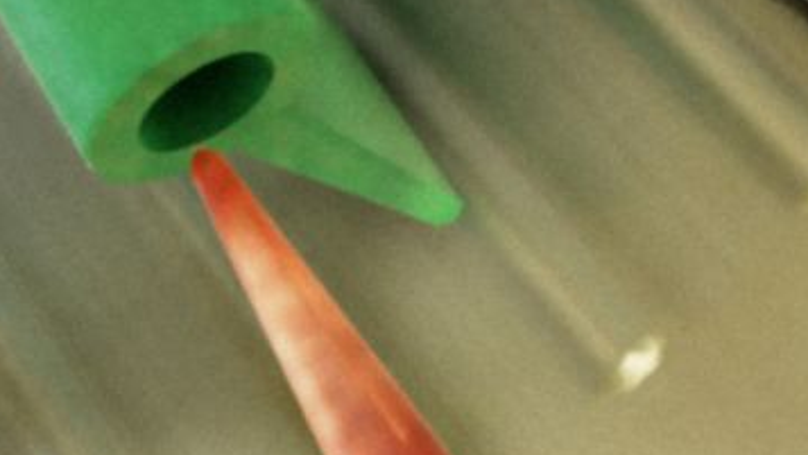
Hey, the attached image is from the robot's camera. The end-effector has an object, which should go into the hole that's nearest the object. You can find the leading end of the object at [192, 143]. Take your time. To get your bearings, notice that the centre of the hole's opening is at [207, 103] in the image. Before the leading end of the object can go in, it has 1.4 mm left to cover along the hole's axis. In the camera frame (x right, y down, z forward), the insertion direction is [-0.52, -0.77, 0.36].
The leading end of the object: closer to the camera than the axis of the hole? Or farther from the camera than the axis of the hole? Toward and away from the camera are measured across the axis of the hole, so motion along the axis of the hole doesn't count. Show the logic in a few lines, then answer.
Leading end at [192, 143], hole at [207, 103]
Gap along the axis ≈ 1.4 mm
Pushed straight in, it lands at [183, 128]
Its miss has a component of 9.6 px farther from the camera
Scale that way ≈ 5.55 px/mm
Offset = 9.6 / 5.55 = 1.7 mm
=> farther

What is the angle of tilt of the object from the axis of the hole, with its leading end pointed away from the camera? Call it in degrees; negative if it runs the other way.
22
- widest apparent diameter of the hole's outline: 155 px
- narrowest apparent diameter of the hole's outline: 66 px
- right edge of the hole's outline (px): [273, 61]
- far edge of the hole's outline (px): [223, 130]
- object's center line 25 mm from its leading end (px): [331, 366]
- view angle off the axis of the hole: 65°
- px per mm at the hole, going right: 13.2
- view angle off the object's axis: 44°
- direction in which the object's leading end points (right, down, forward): [-0.44, -0.59, 0.68]
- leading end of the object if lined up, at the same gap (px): [216, 117]
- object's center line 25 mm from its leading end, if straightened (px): [364, 416]
